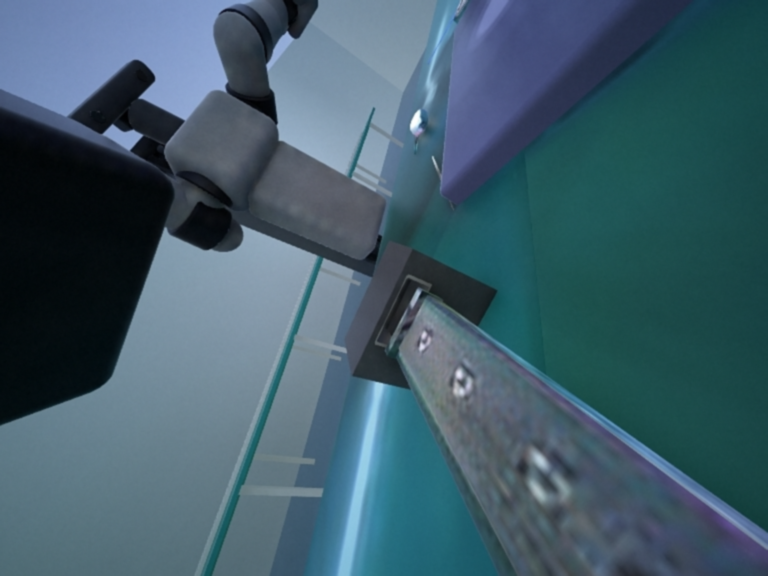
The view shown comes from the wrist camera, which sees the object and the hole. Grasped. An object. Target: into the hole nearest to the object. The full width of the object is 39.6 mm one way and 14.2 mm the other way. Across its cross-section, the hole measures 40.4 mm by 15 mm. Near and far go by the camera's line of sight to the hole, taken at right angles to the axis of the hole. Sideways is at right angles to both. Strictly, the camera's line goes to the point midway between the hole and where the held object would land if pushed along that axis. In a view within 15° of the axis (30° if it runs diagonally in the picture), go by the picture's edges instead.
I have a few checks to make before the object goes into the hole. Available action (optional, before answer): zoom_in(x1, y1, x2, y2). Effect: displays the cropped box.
zoom_in(300, 166, 710, 576)
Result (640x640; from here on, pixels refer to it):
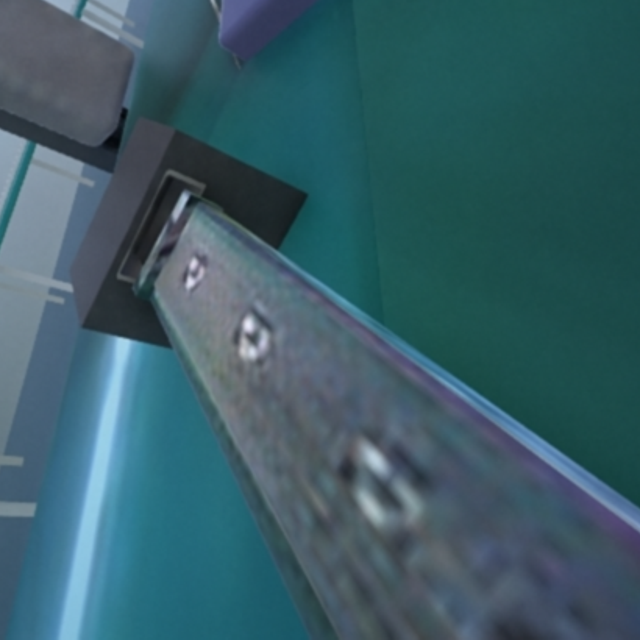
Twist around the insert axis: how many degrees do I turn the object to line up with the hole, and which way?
1.9°, counterclockwise
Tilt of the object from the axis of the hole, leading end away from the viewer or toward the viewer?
Away
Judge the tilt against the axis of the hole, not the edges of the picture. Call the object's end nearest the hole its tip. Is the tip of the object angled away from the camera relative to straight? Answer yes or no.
yes
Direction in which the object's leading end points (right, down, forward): [-0.21, -0.26, 0.94]
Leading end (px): x=173, y=246
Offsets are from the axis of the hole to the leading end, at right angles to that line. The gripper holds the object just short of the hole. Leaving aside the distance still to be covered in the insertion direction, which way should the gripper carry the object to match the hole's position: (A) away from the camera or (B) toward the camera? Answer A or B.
B
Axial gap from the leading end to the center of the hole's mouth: 5.9 mm
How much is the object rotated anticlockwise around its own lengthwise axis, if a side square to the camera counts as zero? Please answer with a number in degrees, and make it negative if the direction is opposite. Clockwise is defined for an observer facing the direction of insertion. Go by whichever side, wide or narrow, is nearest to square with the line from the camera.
26.5
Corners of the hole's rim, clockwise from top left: x=167, y=173, x=202, y=189, x=154, y=284, x=118, y=274
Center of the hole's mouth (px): x=160, y=231
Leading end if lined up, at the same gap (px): x=166, y=238
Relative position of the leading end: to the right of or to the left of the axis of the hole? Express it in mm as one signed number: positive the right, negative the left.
0.2
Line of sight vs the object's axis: 30.6°
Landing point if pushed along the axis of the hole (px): x=167, y=239
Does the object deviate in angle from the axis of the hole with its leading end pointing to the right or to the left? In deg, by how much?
1.2° right
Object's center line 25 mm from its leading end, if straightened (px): x=205, y=283
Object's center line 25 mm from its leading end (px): x=201, y=282
